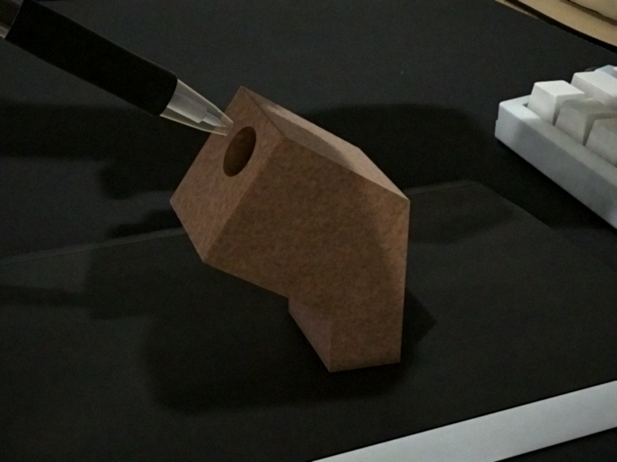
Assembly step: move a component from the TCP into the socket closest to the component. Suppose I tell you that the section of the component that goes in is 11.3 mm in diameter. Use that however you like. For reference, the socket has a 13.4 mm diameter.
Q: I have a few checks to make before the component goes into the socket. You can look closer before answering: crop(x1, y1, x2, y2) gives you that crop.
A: crop(80, 0, 310, 230)
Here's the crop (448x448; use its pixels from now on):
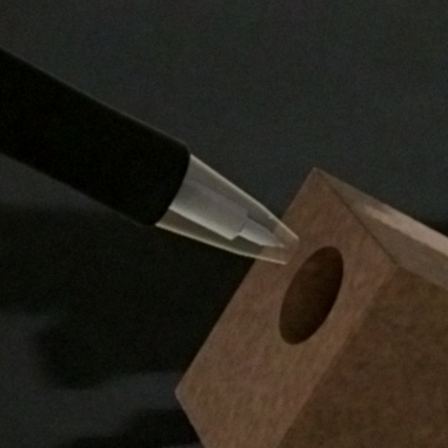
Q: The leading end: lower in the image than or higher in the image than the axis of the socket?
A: higher
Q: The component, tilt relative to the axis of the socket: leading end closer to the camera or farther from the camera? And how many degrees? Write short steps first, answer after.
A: If it were straight, the component would be seen about 64° from end-on
It's seen about 74° from end-on
Its tail end leans 74 - 64 = 10° farther from the camera, so its leading end points closer to the camera
Final answer: 10° closer
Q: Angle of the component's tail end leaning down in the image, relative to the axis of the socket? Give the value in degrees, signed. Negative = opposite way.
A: -1
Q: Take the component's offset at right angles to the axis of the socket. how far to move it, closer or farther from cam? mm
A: farther, 2.2 mm
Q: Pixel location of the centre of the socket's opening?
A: (310, 295)
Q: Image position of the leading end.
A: (291, 250)
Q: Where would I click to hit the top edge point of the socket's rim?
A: (334, 246)
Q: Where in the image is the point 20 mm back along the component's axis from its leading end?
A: (147, 176)
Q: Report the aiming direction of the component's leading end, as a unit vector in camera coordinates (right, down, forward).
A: [0.83, 0.41, 0.38]
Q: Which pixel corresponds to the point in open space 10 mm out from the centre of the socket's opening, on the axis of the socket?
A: (245, 263)
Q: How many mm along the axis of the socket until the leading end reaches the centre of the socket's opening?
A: 6.2 mm
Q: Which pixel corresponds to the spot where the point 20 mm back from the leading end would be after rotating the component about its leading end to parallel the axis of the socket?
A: (154, 181)
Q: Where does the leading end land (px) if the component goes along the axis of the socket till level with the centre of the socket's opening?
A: (331, 271)
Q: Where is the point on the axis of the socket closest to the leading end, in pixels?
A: (270, 275)
